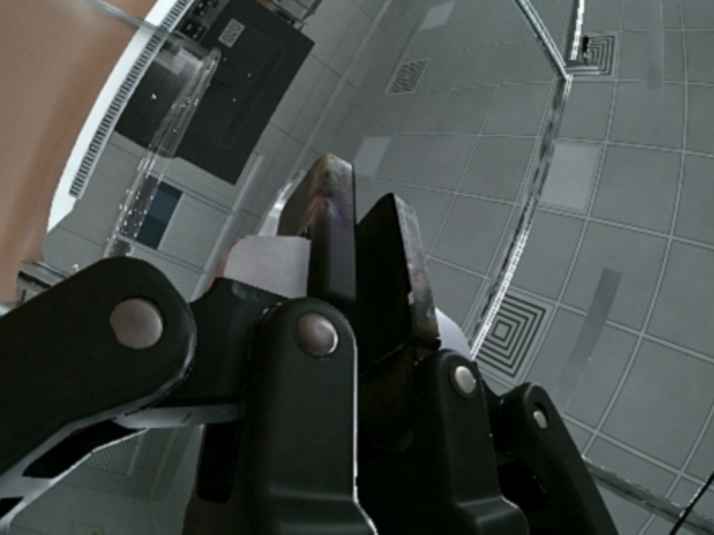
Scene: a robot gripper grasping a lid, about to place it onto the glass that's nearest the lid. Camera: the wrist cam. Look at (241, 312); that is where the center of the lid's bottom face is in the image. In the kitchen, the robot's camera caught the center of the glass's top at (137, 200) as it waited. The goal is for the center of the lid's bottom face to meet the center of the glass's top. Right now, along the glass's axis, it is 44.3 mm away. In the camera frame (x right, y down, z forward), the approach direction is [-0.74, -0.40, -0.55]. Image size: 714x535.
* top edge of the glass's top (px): (208, 66)
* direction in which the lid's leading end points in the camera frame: [-0.86, -0.38, -0.33]
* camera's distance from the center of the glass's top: 11.1 cm
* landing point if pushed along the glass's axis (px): (112, 263)
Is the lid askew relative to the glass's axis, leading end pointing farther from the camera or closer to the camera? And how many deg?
farther, 14°
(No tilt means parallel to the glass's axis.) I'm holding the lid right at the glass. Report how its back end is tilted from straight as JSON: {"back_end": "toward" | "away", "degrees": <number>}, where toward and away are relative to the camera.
{"back_end": "toward", "degrees": 14}
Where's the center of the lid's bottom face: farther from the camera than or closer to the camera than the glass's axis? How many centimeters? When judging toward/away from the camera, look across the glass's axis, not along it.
Can't tell exactly from this view: probably between 0.50 cm closer and 1.50 cm farther. A closer look or another angle would help.
